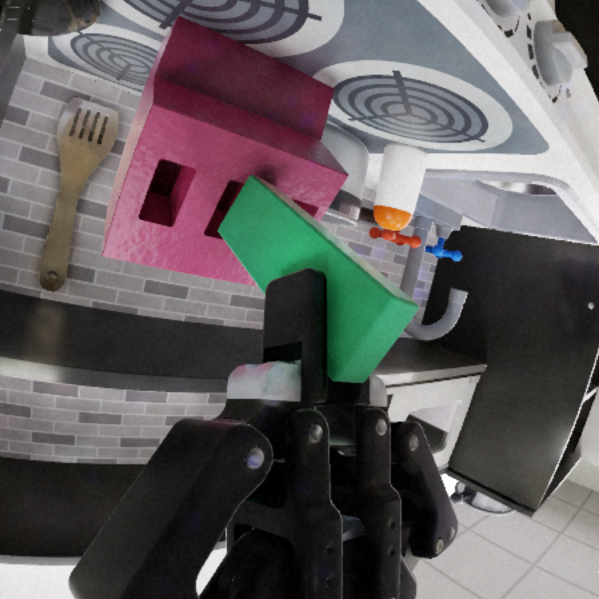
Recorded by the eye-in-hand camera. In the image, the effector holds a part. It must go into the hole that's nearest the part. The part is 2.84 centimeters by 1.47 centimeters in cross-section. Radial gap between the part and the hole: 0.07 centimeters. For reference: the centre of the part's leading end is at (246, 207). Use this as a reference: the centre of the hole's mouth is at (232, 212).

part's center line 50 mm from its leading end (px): (304, 269)
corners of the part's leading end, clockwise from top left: (250, 172), (276, 186), (242, 241), (215, 230)
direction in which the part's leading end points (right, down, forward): [-0.52, -0.43, 0.73]
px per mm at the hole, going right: 2.3
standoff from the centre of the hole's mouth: 3.7 mm
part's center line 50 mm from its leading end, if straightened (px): (278, 291)

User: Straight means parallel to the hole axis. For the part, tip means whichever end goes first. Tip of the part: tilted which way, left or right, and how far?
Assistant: 12° to the left

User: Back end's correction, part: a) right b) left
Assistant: b

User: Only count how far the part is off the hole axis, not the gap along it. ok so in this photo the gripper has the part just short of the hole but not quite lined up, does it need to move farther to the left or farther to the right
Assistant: farther to the left

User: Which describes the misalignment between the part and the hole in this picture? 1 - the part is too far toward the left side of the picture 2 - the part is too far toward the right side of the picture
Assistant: 2

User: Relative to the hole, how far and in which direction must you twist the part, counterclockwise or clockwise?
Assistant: Twist it 11° counterclockwise.

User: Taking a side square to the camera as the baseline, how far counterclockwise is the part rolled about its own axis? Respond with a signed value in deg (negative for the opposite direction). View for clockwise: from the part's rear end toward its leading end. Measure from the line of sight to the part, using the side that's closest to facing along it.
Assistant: 18

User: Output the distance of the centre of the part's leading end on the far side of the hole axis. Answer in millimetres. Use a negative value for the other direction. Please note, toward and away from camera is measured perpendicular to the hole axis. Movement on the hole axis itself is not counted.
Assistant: -2.6

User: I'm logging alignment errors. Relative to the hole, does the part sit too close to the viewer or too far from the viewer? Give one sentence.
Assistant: It sits too close to the viewer.

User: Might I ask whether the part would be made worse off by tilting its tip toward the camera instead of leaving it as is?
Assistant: No

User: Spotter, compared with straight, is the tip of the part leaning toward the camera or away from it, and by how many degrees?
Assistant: Away from the camera, 5°
